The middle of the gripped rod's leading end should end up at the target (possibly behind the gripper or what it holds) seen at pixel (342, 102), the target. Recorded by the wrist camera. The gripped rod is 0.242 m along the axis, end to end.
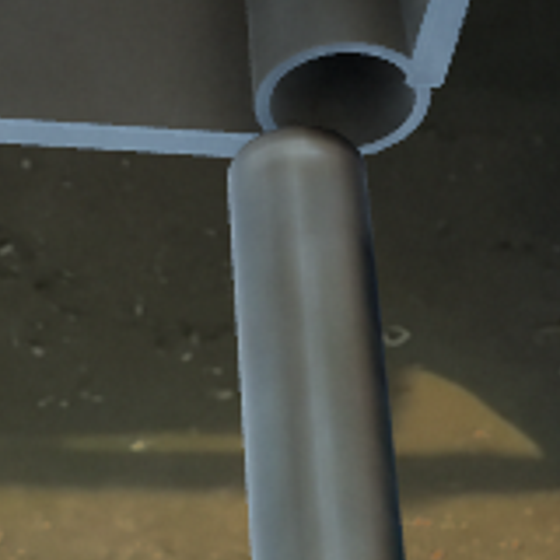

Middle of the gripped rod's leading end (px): (296, 172)
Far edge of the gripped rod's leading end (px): (301, 219)
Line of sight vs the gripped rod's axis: 47 degrees
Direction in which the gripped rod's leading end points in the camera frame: [-0.04, -0.81, 0.59]
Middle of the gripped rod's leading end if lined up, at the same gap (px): (347, 153)
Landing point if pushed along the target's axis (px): (292, 121)
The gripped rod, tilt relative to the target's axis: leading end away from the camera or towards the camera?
Away
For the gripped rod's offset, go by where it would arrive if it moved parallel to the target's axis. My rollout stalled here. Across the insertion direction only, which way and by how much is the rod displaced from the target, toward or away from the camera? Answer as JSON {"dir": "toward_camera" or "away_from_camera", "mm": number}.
{"dir": "away_from_camera", "mm": 2.3}
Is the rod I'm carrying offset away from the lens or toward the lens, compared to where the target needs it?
It's offset away from the lens.
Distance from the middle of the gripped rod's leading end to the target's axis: 0.57 cm
